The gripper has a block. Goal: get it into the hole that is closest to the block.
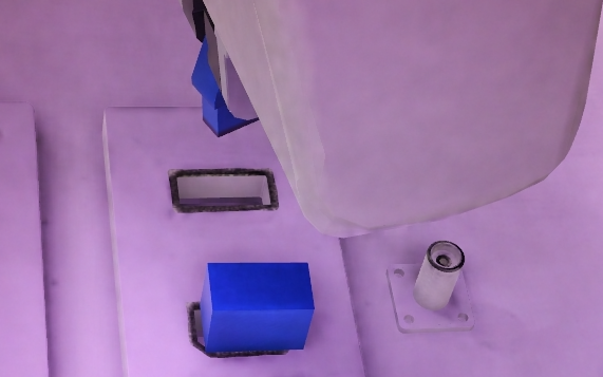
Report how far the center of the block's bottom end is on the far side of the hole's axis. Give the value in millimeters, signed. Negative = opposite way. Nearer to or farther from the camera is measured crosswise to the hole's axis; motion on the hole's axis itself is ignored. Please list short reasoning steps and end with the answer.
Leading end at [247, 113], hole at [223, 189]
Gap along the axis ≈ 30.2 mm
Pushed straight in, it lands at [230, 201]
Its miss has a component of 10.5 px closer to the camera
Scale that way ≈ 3.5 px/mm
Offset = 10.5 / 3.5 = 3.0 mm
Final answer: -3.0
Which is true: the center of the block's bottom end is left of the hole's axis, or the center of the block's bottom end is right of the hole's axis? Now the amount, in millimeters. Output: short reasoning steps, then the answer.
Leading end at [247, 113], hole at [223, 189]
Gap along the axis ≈ 30.2 mm
Pushed straight in, it lands at [230, 201]
Its miss has a component of 8.4 px right
Scale that way ≈ 4.47 px/mm
Offset = 8.4 / 4.47 = 1.9 mm
Final answer: 1.9 mm right
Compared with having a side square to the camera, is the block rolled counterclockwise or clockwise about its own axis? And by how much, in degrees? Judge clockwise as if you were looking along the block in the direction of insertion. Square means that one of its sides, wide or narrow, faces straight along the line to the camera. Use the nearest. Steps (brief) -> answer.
Across its leading end, its midline runs from [210, 129] to [283, 97]
Square to the camera, that would run from [204, 115] to [290, 111]
So it's rolled about 30° counterclockwise
Final answer: 30 degrees counterclockwise
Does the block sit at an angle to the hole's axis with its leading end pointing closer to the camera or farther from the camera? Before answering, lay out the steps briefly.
Leading end at [247, 113]
10 mm back along its center line: [245, 77]
If it were straight, that would be at [253, 81]
The difference has a component of 2.8 px farther from the camera
At about 3.62 px/mm, that's 2.8 / 3.62 = 0.8 mm
Its top leans asin(0.8 / 10) = 5° that way, so its leading end points closer to the camera
Final answer: Closer
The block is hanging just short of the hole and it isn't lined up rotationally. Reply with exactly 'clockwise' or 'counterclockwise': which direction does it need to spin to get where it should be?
clockwise
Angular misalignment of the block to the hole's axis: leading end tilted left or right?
Right
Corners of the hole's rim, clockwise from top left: [176, 174], [266, 173], [272, 204], [179, 206]
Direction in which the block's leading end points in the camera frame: [0.01, 0.69, 0.72]
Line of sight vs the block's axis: 47 degrees
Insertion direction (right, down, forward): [-0.14, 0.62, 0.78]
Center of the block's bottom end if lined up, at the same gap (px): [240, 101]
